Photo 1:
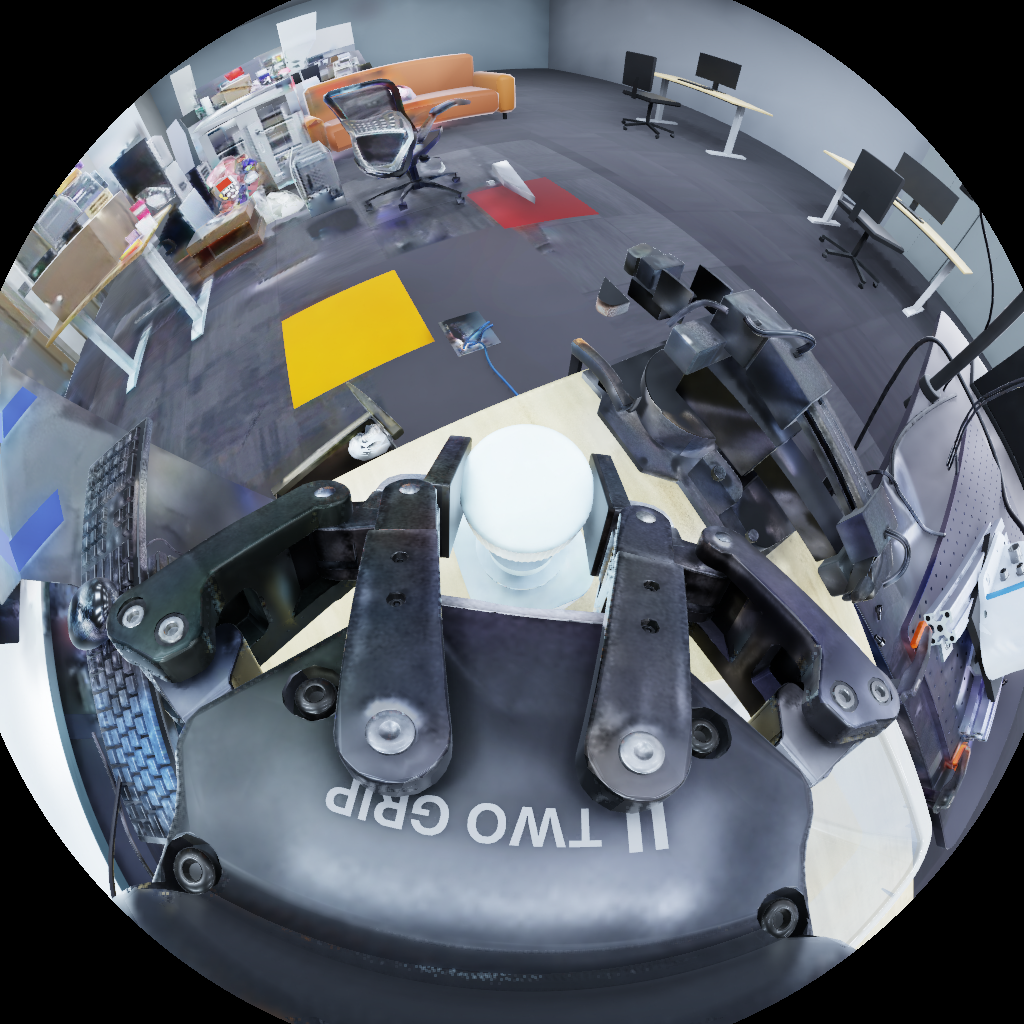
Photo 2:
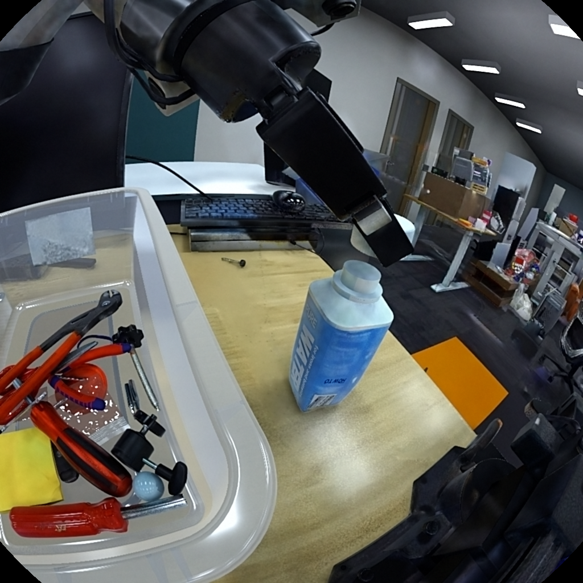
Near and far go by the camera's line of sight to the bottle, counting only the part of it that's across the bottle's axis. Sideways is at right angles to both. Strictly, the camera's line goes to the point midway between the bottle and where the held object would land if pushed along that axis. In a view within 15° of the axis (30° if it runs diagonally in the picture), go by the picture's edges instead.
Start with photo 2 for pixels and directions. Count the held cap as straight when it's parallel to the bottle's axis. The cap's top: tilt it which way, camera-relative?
Away from the camera.
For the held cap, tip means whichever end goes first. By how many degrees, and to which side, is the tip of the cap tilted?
5° to the right
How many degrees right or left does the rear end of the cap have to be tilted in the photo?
5° right.
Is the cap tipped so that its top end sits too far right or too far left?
left
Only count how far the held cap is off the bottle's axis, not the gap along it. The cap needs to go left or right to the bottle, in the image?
Left
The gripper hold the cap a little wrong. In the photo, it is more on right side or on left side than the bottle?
Right side
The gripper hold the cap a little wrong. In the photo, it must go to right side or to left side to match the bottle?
Left side
